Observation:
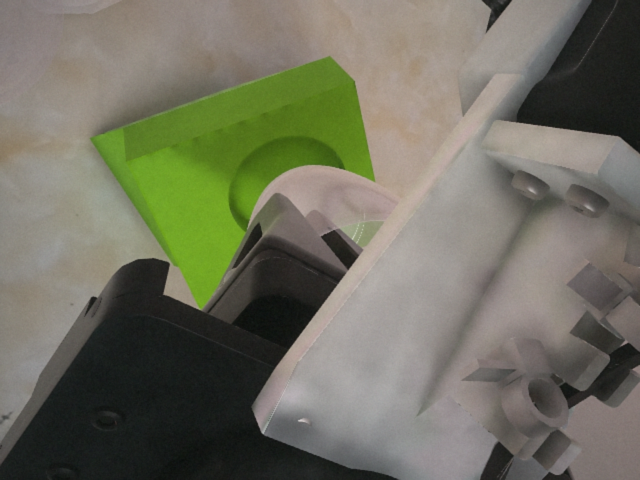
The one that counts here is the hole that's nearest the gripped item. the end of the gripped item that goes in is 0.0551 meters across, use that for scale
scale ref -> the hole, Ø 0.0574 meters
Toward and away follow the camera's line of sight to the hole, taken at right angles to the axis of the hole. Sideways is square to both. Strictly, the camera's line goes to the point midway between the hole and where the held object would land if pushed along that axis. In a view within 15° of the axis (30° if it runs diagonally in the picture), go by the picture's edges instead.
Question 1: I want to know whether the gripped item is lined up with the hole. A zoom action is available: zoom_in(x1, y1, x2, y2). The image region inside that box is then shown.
zoom_in(160, 40, 420, 300)
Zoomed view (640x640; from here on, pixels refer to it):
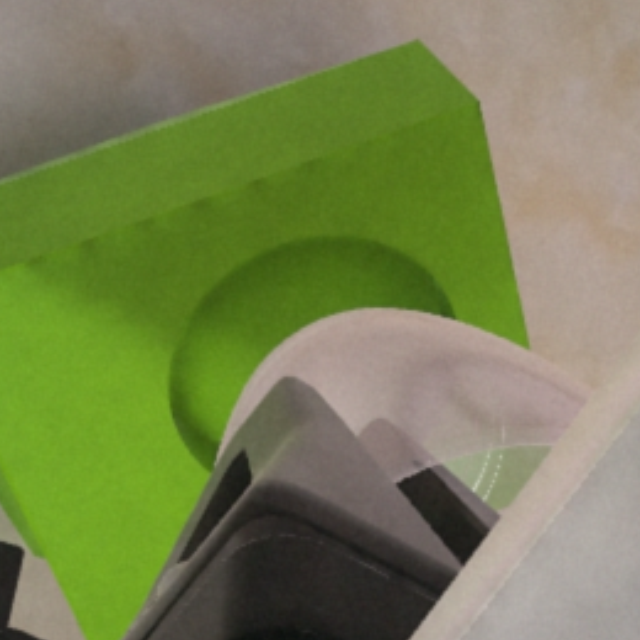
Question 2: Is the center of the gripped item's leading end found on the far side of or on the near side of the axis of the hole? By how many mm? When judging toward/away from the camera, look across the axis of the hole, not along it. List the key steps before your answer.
Leading end at (366, 438), hole at (318, 375)
Gap along the axis ≈ 31.0 mm
Pushed straight in, it lands at (321, 353)
Its miss has a component of 17.8 px to the near side
Scale that way ≈ 4.46 px/mm
Offset = 17.8 / 4.46 = 4.0 mm
Final answer: 4.0 mm to the near side
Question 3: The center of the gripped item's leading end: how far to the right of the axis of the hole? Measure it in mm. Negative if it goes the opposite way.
2.4
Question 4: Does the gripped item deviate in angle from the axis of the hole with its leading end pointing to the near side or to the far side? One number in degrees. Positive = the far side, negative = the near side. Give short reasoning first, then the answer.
If it were straight, the gripped item would be seen about 36° from end-on
It's seen about 27° from end-on
Its rear end leans 36 - 27 = 9° to the near side, so its leading end points to the far side
Final answer: 9
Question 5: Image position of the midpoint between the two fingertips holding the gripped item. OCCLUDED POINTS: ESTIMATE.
(314, 440)
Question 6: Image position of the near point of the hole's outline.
(254, 255)
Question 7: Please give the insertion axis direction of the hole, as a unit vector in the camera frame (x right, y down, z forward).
[-0.29, -0.55, 0.79]
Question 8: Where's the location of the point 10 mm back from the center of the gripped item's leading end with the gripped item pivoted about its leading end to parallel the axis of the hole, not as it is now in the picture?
(383, 469)
